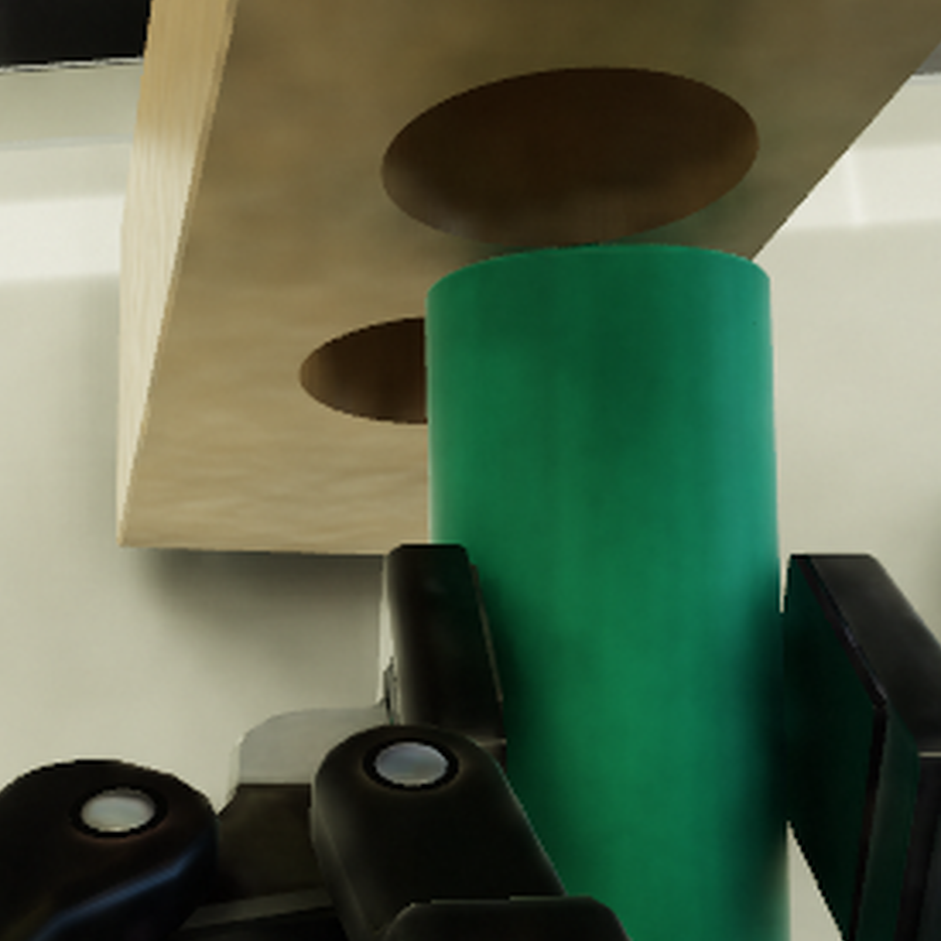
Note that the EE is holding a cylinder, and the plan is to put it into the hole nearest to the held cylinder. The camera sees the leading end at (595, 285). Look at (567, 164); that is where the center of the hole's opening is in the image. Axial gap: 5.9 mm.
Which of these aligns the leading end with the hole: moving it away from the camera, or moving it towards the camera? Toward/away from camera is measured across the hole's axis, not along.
Towards

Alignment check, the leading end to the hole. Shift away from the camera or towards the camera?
Towards

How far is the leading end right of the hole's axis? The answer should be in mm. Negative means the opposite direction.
2

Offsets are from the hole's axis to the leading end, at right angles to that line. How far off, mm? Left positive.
-2 mm

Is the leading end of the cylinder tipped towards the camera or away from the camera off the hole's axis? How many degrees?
Towards, 11 degrees

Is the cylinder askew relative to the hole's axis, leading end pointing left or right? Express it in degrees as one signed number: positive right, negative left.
2

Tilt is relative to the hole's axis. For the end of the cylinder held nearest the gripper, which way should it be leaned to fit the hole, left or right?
right
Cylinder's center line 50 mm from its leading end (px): (608, 861)
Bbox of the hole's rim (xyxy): [380, 67, 757, 245]
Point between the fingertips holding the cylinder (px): (605, 656)
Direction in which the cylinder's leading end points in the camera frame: [-0.01, -1.00, 0.09]
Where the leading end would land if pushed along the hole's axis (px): (591, 224)
